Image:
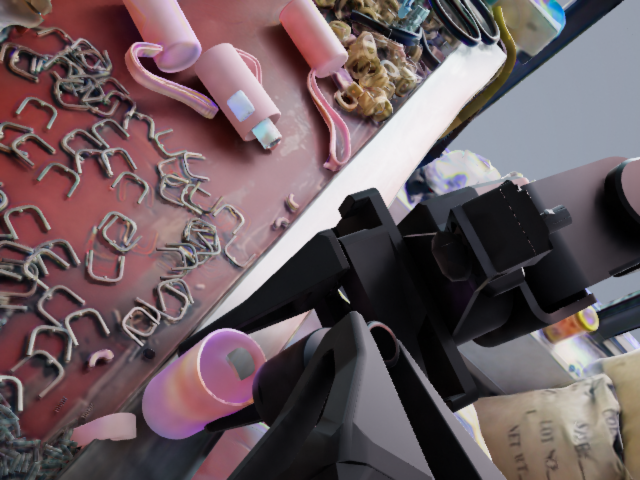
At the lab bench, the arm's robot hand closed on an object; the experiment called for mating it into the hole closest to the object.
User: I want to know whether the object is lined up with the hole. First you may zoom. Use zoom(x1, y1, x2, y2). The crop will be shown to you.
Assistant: zoom(160, 230, 410, 480)
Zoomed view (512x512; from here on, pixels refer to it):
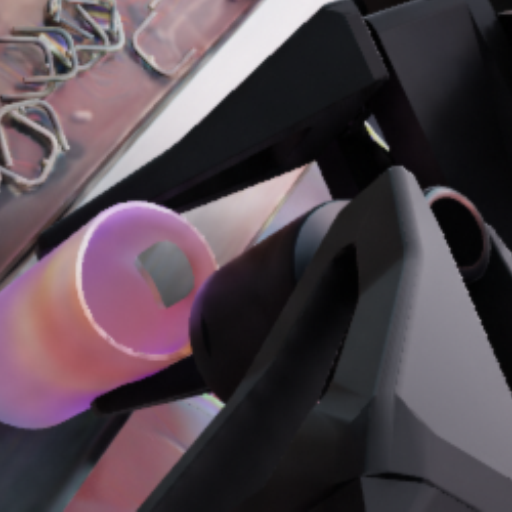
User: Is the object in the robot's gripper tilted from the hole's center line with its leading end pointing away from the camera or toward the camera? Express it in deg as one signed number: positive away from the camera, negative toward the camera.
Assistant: -2
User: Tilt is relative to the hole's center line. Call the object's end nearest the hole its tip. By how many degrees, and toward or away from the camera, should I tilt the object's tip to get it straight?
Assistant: 2 degrees, away from the camera.
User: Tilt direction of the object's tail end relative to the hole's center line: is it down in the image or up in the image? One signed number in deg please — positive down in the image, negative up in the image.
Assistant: -1
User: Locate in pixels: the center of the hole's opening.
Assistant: [150, 279]
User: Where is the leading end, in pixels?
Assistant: [256, 340]
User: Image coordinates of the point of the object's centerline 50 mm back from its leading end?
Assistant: [443, 238]
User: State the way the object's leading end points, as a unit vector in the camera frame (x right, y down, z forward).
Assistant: [-0.58, 0.47, 0.67]
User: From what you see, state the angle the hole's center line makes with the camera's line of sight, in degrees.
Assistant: 32°
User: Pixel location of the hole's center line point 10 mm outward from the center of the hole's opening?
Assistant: [175, 262]
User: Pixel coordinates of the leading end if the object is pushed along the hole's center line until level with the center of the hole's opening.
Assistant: [193, 371]
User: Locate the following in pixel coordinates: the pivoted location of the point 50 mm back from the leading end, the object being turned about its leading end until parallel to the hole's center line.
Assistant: [439, 248]
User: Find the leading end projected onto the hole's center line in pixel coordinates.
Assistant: [208, 241]
